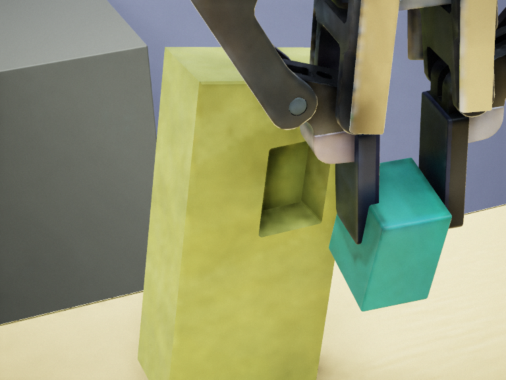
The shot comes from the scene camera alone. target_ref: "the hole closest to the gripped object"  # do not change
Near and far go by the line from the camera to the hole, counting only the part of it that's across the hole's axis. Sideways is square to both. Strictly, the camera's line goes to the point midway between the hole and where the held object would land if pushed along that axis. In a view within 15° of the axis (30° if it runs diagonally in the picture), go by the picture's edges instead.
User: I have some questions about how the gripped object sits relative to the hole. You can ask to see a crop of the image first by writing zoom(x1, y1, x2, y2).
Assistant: zoom(240, 40, 490, 290)
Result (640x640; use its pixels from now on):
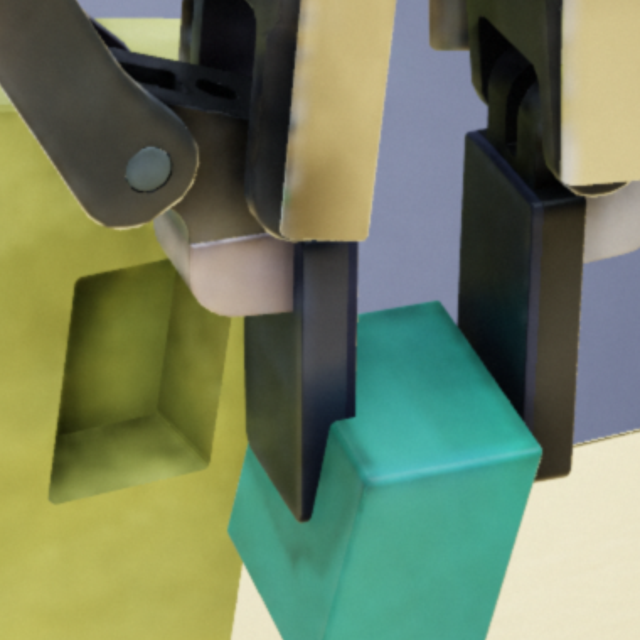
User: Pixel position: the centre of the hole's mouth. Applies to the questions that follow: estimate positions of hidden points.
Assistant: (143, 375)
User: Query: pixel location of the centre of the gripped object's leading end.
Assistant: (330, 415)
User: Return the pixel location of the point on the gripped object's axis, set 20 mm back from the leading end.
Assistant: (388, 509)
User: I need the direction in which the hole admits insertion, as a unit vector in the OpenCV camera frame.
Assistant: [-0.36, -0.40, 0.85]
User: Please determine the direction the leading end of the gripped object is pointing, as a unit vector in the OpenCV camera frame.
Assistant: [-0.27, -0.55, 0.79]
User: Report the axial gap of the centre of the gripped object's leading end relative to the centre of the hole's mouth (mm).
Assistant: 29.7
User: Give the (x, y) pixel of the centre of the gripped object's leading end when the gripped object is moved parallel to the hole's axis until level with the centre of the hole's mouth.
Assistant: (232, 325)
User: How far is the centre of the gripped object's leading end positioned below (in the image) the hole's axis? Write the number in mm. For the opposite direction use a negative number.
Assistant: -13.0
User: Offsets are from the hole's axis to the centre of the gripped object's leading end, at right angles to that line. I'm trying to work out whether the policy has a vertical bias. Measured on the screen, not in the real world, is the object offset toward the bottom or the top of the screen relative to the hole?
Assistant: Top
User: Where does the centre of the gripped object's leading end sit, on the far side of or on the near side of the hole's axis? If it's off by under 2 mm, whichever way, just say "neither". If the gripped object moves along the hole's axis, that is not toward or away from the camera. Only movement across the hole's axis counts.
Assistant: far side
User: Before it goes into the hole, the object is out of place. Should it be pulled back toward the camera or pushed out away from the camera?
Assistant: Pulled back
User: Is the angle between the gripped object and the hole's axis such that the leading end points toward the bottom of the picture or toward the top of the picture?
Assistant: up
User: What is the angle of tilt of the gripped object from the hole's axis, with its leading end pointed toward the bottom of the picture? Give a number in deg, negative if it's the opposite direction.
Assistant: -10
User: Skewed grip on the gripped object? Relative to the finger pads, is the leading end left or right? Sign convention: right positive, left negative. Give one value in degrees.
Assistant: -1
